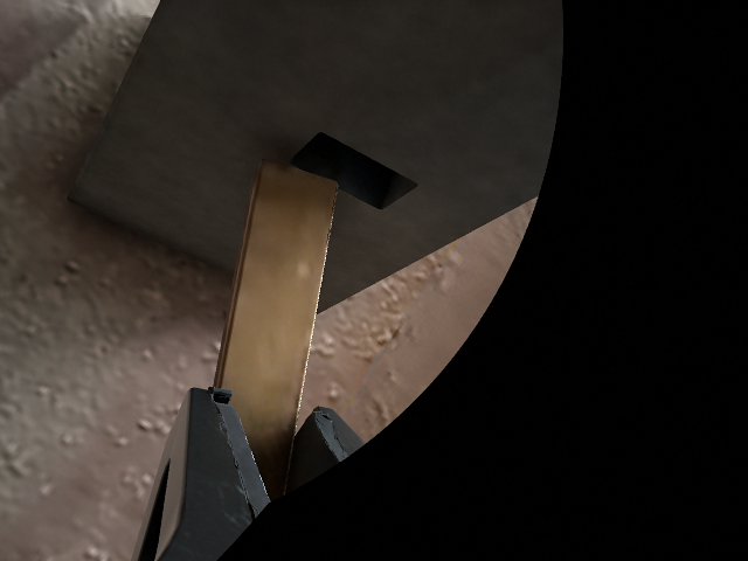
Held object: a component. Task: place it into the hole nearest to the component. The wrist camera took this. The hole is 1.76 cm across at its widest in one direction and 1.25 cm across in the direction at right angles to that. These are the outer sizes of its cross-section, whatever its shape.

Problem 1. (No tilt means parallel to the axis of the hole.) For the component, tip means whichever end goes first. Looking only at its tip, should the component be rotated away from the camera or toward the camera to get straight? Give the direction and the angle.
Away from the camera, 4°

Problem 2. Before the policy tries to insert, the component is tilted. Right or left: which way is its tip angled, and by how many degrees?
Left, 9 degrees

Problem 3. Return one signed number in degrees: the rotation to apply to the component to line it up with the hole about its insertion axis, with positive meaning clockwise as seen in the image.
8

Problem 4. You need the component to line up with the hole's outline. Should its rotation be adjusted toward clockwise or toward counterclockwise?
It should be adjusted toward clockwise.

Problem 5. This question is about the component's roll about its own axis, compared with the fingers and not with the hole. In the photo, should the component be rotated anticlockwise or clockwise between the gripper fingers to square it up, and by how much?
It should be rotated 6° clockwise between the fingers.

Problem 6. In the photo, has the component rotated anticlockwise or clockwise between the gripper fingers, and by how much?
It has rotated 6° anticlockwise between the fingers.

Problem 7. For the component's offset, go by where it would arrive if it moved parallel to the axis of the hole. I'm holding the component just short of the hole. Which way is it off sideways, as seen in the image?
Left.

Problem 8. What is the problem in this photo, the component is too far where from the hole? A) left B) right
A
